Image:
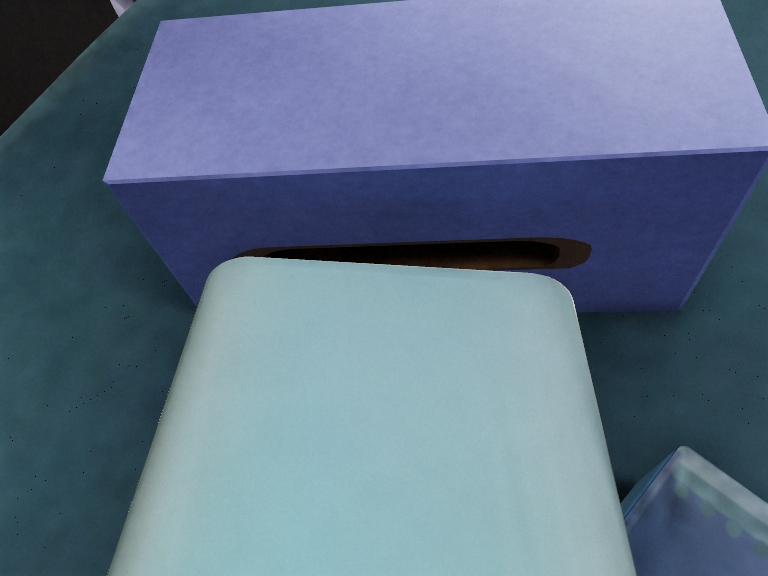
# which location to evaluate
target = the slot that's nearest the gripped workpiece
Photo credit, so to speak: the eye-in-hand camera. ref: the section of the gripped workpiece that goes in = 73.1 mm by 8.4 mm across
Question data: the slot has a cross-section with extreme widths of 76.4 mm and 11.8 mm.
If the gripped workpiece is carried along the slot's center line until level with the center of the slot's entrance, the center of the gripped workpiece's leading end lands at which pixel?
(392, 196)

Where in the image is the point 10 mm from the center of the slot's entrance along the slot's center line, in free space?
(405, 291)

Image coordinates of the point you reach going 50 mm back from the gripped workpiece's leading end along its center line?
(382, 506)

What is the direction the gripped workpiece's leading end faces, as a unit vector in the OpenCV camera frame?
[0.03, -0.73, 0.69]

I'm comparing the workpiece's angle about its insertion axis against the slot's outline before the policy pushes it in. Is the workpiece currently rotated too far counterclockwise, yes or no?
No.

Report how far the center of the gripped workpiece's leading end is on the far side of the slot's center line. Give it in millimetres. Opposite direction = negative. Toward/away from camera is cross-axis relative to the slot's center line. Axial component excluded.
-24.2

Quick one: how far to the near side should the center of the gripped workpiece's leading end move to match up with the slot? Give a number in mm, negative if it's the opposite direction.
-24.2

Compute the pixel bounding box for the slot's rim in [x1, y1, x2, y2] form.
[263, 241, 560, 274]

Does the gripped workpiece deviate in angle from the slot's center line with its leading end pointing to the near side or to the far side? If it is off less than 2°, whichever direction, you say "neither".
Far side

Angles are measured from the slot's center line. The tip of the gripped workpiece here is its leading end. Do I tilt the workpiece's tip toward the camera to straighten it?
Yes.

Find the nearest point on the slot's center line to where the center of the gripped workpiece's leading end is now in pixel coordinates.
(405, 326)

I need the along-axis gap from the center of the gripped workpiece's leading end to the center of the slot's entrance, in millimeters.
19.6 mm

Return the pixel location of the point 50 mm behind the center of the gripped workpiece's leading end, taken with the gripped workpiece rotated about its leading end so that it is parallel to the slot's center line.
(379, 526)

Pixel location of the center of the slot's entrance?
(406, 258)

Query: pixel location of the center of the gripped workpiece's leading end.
(389, 270)
